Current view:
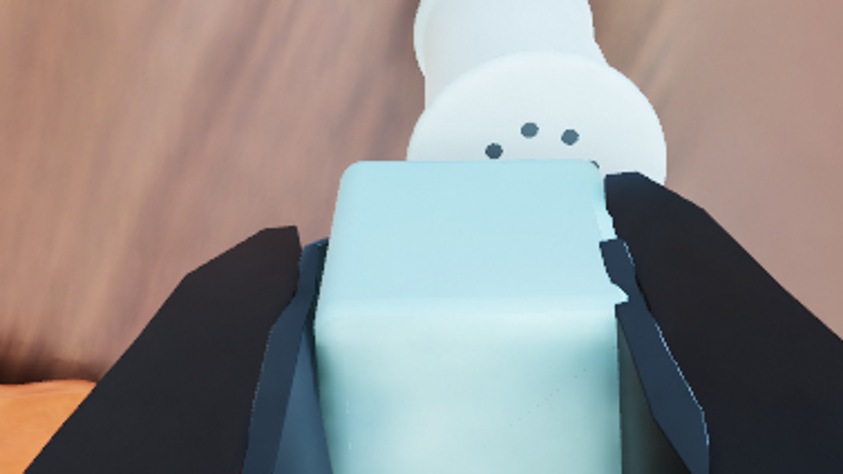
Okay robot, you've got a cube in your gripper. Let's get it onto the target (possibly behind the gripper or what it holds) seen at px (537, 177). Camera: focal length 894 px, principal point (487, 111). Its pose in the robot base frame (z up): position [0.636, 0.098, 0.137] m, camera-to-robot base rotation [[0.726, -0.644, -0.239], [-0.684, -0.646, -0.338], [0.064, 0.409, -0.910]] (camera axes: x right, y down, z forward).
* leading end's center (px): (470, 260)
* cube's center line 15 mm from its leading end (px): (476, 359)
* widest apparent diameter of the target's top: 264 px
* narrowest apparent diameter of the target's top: 231 px
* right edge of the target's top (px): (669, 156)
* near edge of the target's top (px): (520, 54)
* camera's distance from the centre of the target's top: 10.0 cm
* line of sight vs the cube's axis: 34.8 degrees
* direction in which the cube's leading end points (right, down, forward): [-0.06, -0.43, 0.90]
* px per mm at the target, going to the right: 8.9
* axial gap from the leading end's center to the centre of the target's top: 10.5 mm
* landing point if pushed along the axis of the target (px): (465, 207)
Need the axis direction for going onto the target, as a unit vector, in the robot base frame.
[0.00, 0.00, -1.00]
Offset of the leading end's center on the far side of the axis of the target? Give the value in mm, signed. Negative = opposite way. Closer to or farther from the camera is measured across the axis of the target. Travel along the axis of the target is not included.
2.4
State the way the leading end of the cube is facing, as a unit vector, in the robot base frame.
[0.02, 0.01, -1.00]
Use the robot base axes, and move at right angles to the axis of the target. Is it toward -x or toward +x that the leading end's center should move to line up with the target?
+x
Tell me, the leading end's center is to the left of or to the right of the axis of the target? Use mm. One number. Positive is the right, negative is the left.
-8.5
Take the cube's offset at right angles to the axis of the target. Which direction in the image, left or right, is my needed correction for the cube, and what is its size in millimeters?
Right, 8.5 mm
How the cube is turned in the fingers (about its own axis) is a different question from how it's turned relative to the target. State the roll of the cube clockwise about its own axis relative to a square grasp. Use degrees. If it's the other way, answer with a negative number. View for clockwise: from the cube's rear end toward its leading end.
6.4
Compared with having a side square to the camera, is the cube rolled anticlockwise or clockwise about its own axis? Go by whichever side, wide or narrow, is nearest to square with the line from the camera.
clockwise
